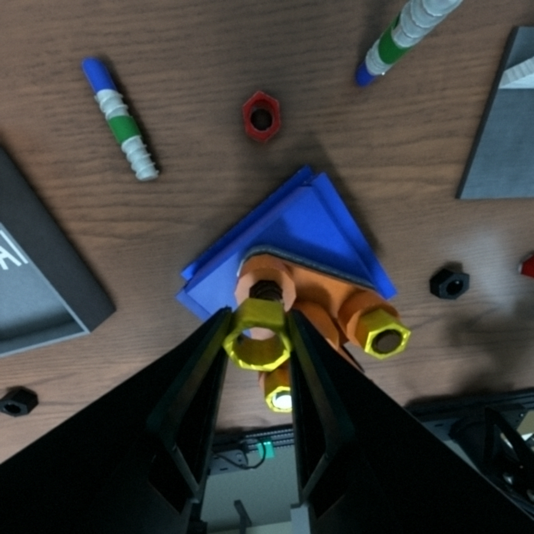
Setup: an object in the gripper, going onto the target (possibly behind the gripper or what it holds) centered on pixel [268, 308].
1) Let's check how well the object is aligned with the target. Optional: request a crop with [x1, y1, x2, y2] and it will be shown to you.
[210, 270, 310, 370]
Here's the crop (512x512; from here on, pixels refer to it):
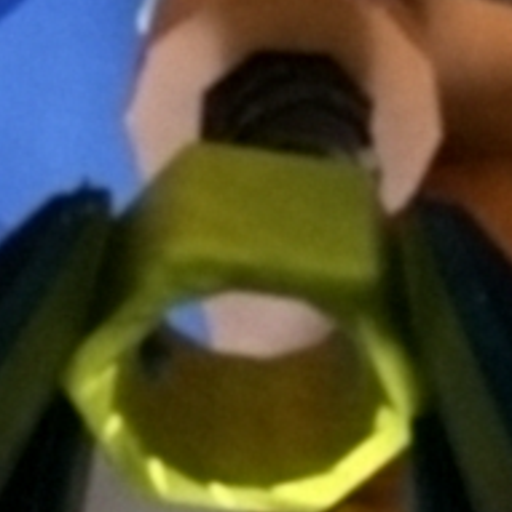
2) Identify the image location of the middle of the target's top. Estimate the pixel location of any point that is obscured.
x=299, y=195
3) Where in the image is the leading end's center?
x=255, y=269
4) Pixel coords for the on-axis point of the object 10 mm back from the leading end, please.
x=250, y=344
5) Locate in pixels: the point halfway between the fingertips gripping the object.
x=257, y=245
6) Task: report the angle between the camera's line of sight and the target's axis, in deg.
35
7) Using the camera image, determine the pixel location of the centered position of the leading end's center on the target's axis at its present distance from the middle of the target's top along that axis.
x=309, y=288
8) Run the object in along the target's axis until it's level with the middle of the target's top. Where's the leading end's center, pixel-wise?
x=253, y=178
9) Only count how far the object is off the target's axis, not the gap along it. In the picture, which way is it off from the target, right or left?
left
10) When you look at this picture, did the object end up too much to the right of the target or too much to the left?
left
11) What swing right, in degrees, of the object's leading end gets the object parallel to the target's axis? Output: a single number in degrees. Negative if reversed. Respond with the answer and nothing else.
-4
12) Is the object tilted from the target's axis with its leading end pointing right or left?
right
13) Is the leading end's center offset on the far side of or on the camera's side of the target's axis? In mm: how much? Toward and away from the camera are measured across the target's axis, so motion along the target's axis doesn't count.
2.8 mm to the camera's side
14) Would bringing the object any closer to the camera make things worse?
Yes
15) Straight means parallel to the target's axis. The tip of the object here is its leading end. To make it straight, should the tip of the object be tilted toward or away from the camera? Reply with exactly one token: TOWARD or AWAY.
AWAY
